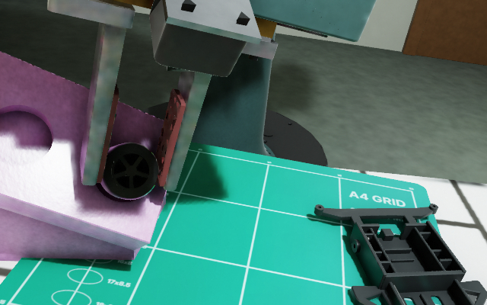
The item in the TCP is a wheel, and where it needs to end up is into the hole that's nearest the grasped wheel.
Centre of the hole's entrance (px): [123, 173]
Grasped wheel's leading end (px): [126, 171]
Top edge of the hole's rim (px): [126, 145]
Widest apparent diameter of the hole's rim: 60 px
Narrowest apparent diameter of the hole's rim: 56 px
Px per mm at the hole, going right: 2.3
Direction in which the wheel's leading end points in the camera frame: [-0.44, 0.04, 0.90]
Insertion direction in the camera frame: [-0.44, 0.28, 0.86]
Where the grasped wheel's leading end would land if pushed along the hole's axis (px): [124, 173]
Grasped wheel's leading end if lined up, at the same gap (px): [125, 171]
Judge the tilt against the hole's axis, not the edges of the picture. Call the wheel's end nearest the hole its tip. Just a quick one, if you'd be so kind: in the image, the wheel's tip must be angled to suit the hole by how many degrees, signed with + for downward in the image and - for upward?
+14°
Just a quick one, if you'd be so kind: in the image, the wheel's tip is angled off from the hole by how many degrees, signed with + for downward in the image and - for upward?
-14°
